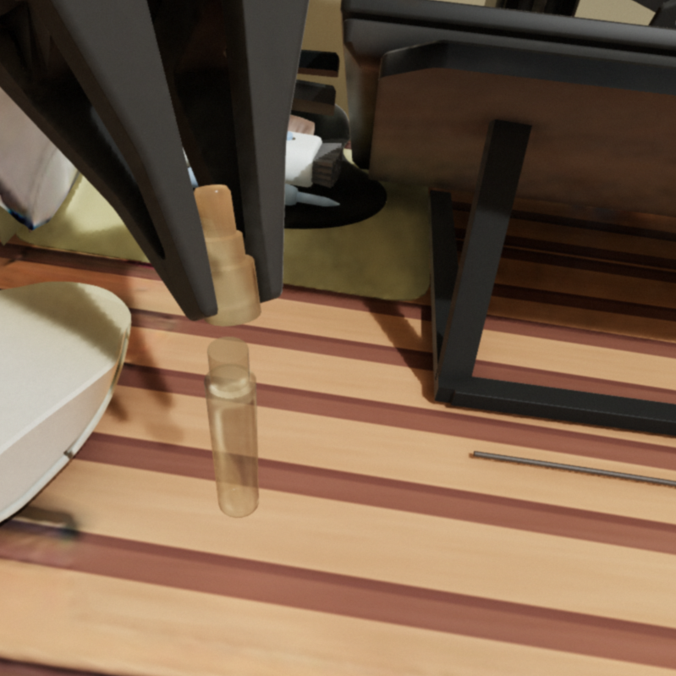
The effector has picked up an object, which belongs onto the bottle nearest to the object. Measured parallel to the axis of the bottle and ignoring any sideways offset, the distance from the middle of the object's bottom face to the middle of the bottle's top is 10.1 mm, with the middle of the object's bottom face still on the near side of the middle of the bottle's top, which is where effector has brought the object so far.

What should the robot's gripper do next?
Tilt the object's upper end 6° right and 14° towards the camera, pivoting on its leading end. Move the object 2 mm left and 1 mm towards the camera. Then guide it straight on.
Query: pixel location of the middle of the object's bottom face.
(232, 314)
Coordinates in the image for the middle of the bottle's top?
(228, 349)
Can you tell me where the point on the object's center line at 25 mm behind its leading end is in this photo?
(214, 207)
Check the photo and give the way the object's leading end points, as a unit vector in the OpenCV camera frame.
[0.05, 0.83, 0.55]
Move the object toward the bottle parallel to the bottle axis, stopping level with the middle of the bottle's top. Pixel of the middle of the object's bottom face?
(234, 347)
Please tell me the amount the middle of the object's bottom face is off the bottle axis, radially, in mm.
2 mm
